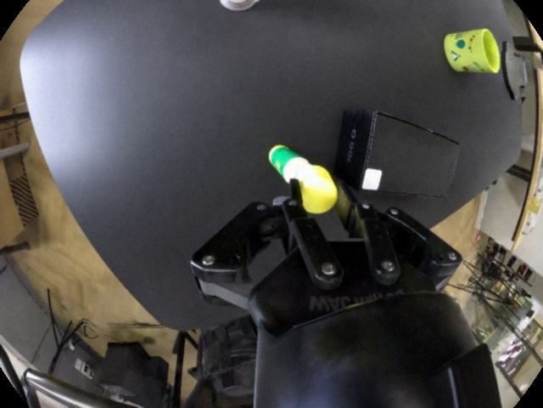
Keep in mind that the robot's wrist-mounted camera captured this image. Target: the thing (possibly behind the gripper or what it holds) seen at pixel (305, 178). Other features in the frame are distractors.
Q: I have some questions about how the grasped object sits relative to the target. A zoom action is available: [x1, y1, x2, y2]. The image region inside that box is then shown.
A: [250, 140, 350, 240]
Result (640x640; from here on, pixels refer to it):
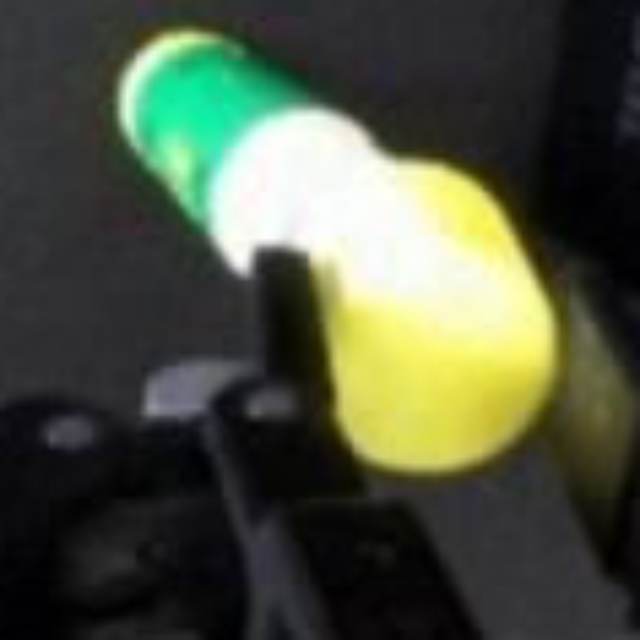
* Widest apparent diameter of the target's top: 175 px
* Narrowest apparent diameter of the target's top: 158 px
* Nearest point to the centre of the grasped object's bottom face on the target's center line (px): (371, 265)
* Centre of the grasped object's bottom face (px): (404, 268)
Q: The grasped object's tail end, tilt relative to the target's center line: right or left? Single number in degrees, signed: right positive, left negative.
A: -12
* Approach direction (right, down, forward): [-0.18, -0.39, 0.90]
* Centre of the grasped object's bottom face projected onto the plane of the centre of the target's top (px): (384, 251)
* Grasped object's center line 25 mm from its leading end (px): (432, 352)
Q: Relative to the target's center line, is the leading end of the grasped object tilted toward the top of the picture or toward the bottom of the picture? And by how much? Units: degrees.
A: Up, 6°
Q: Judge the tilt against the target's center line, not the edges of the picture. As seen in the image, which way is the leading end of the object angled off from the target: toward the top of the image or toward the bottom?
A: top
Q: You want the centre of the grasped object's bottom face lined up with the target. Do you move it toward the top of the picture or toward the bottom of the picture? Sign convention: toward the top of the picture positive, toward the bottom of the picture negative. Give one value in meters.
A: 0.0006
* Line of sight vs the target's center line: 25°
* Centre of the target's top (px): (352, 248)
